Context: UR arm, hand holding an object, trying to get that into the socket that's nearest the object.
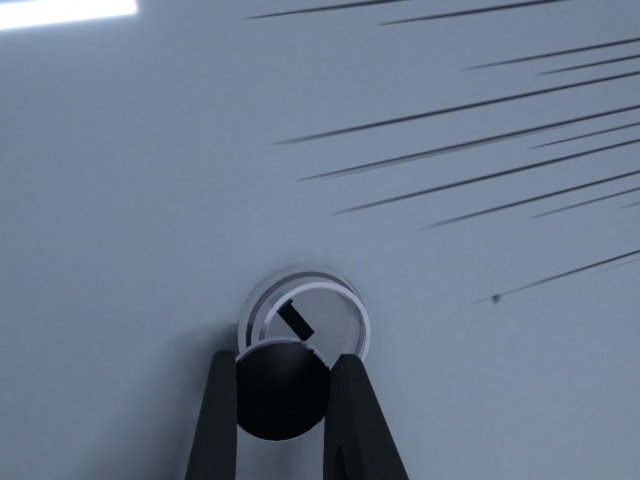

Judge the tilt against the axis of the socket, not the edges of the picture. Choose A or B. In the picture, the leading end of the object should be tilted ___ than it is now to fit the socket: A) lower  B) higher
A
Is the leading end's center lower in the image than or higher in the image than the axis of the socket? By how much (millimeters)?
Lower, 3 mm
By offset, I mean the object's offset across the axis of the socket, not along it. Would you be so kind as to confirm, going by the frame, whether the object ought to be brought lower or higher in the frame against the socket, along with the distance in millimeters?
Higher, 3 mm
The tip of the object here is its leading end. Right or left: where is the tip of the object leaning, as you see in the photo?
right
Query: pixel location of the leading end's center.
[278, 385]
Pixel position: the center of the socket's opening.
[316, 340]
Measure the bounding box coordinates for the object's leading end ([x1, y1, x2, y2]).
[224, 334, 330, 434]
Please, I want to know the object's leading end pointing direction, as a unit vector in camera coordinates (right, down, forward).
[-0.17, -0.21, 0.96]
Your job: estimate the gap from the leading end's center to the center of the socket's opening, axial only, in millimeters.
14 mm
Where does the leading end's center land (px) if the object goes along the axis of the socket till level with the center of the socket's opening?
[256, 362]
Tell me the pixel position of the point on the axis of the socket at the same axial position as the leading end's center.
[342, 361]
